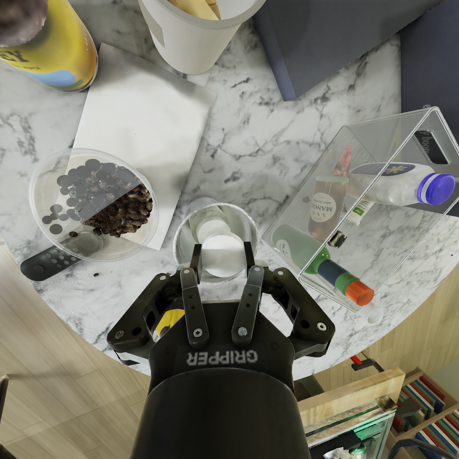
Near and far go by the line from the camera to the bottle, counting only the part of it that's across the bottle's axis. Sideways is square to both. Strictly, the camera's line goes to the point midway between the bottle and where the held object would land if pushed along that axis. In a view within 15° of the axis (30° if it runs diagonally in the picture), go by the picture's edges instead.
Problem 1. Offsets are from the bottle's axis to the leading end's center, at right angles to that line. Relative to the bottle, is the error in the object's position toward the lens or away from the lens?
Away from the lens

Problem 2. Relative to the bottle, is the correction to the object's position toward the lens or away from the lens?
Toward the lens

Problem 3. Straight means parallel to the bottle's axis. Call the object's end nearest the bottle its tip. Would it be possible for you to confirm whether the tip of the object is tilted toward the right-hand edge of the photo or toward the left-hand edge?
It is tilted toward the right-hand edge.

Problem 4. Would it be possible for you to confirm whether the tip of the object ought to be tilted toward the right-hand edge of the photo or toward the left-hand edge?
It ought to be tilted toward the left-hand edge.

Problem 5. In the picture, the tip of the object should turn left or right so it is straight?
left

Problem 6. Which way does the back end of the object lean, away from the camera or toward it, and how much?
Toward the camera, 9.1 degrees.
